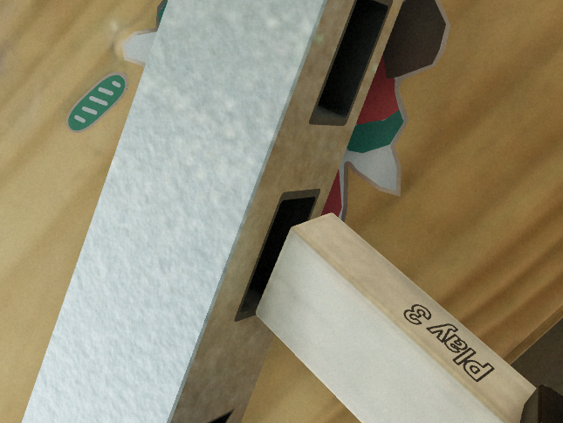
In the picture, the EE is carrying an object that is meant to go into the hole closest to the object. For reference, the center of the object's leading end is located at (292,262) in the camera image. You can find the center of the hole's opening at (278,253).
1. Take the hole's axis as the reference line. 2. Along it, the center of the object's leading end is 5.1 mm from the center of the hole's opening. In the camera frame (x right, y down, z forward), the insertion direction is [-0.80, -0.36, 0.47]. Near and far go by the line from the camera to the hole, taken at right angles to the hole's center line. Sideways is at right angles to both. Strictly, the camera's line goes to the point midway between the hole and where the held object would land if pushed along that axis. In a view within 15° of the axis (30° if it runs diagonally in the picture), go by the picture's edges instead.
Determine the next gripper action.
Tilt the object's rear end 12 degrees toward the top of the picture, pivoting on its leading end. Turn it 15 degrees clockwise, as seen from its rear end. Shift the object 2.8 mm to the far side. Then push it straight in.
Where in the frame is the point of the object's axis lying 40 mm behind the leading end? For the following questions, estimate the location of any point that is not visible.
(433,394)
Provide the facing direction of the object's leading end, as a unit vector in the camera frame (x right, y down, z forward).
[-0.67, -0.52, 0.52]
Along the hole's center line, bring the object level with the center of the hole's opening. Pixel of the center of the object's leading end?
(274,251)
